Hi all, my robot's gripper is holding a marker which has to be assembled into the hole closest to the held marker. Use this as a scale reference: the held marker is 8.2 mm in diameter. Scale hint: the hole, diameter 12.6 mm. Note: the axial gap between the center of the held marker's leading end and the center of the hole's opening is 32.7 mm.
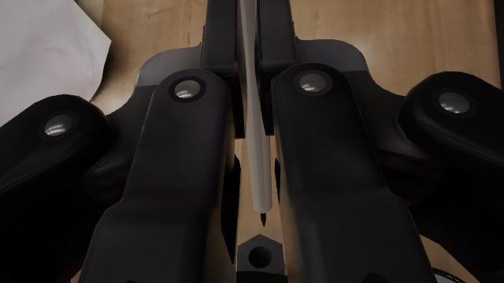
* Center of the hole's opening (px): (260,257)
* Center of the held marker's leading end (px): (264,226)
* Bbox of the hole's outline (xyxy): [248, 246, 271, 268]
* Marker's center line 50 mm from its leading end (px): (259,149)
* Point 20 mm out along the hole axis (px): (257,237)
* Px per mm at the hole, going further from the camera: 1.8
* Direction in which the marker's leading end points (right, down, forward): [0.06, 0.73, 0.68]
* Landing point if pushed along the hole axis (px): (267,260)
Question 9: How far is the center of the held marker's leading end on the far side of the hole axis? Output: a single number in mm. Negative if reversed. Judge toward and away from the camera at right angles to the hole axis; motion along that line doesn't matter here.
-2.2
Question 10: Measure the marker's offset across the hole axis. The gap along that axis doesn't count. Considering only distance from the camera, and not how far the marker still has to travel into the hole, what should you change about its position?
Move it farther from the camera
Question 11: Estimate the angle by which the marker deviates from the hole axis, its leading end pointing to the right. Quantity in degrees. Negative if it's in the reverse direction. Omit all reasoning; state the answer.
-1
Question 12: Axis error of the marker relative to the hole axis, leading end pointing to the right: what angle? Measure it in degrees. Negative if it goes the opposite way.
-1
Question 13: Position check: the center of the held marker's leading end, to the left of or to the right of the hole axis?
Right
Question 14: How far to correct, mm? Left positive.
3.7 mm
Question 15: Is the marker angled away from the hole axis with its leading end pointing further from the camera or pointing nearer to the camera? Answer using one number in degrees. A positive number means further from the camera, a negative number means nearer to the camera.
0
